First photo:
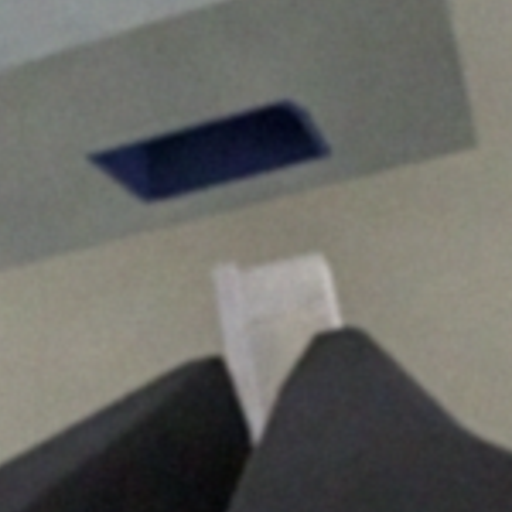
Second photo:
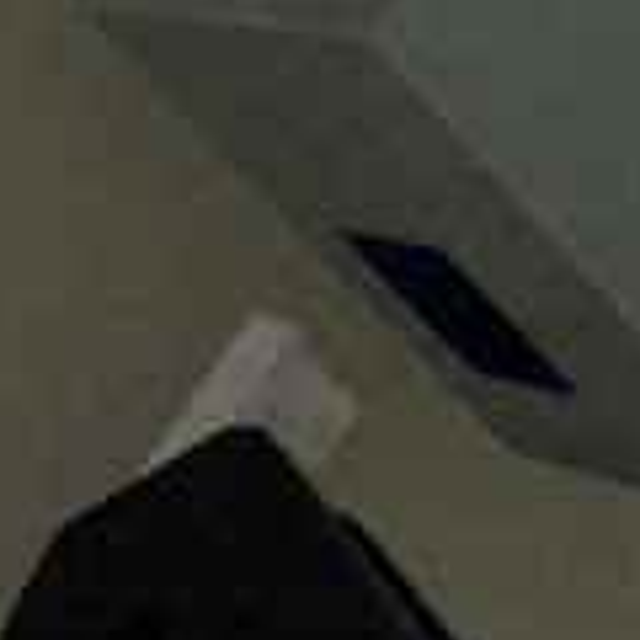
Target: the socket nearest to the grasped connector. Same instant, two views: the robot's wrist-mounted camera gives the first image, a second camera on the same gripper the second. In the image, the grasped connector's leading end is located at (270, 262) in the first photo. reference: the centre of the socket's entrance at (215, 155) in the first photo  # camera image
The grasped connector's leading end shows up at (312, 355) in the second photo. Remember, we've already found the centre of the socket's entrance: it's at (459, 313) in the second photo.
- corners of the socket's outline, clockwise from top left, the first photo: (95, 156), (290, 101), (324, 155), (151, 201)
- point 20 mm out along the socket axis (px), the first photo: (268, 464)
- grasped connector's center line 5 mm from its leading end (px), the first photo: (283, 329)
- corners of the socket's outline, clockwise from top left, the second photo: (343, 234), (444, 255), (575, 393), (472, 367)
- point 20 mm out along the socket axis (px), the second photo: (255, 599)
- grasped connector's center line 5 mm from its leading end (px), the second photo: (265, 423)
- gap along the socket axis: 5 mm
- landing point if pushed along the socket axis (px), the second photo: (358, 291)
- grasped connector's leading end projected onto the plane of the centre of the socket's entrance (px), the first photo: (259, 201)
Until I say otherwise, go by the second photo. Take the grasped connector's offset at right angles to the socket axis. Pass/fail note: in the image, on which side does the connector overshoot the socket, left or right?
Left
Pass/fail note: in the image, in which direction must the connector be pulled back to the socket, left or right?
Right
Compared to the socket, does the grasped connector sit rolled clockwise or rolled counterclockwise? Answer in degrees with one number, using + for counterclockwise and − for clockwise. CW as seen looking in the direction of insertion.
-3
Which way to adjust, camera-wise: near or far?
Near.
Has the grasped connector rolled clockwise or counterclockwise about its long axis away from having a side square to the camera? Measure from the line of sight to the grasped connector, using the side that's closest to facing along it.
clockwise
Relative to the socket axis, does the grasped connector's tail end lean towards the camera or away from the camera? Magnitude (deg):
1° towards
